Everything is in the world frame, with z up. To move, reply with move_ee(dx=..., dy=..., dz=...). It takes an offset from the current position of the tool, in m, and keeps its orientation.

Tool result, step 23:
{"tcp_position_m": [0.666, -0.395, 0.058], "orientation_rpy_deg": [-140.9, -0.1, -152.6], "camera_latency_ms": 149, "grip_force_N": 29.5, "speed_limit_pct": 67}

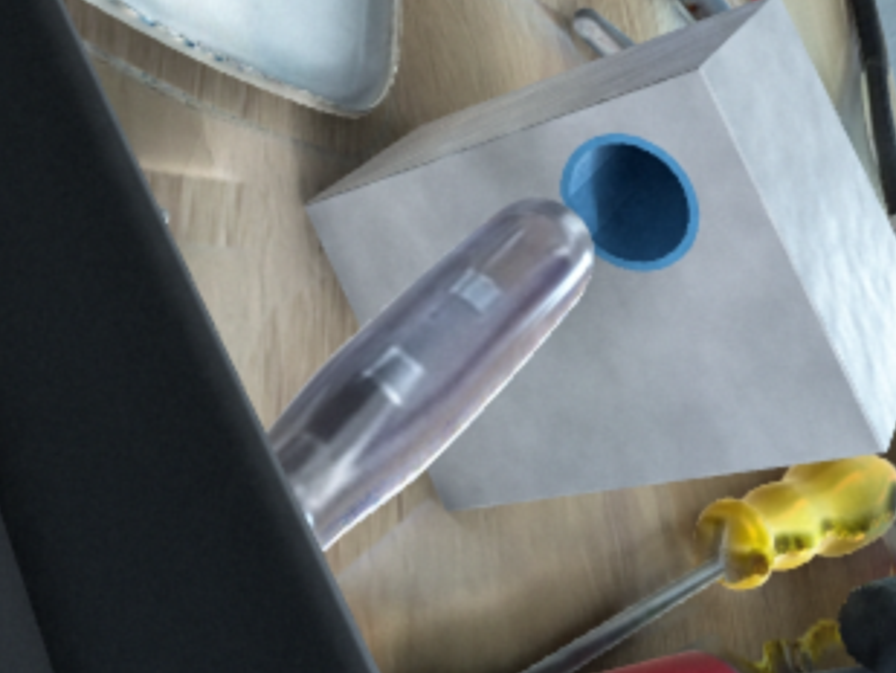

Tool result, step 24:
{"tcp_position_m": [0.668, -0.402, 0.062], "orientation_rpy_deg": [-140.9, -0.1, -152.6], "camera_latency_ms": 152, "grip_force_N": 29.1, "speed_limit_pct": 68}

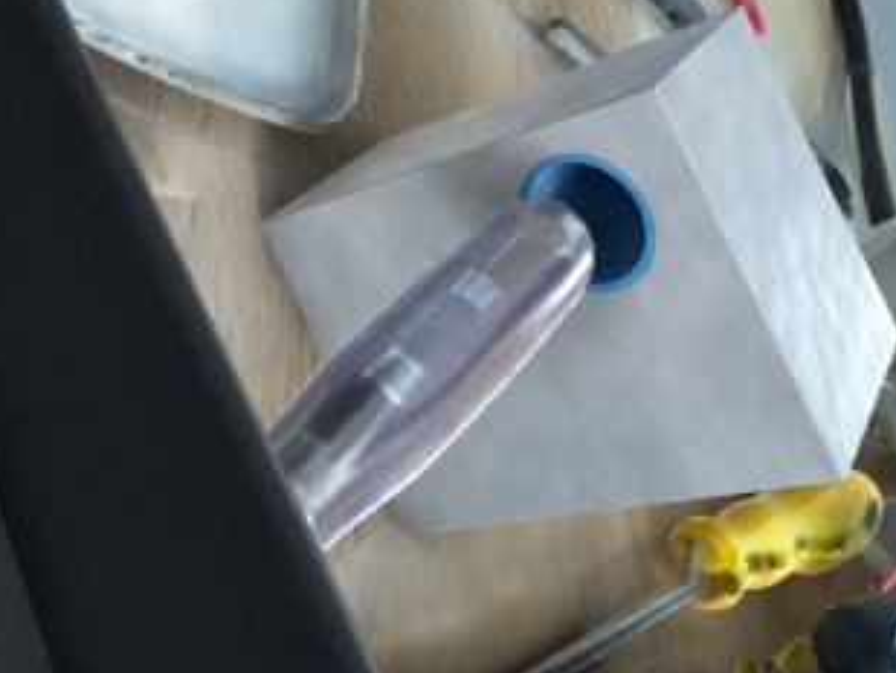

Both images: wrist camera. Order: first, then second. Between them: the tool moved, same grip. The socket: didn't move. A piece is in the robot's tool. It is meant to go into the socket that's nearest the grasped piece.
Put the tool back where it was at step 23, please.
move_ee(dx=-0.002, dy=0.007, dz=-0.004)
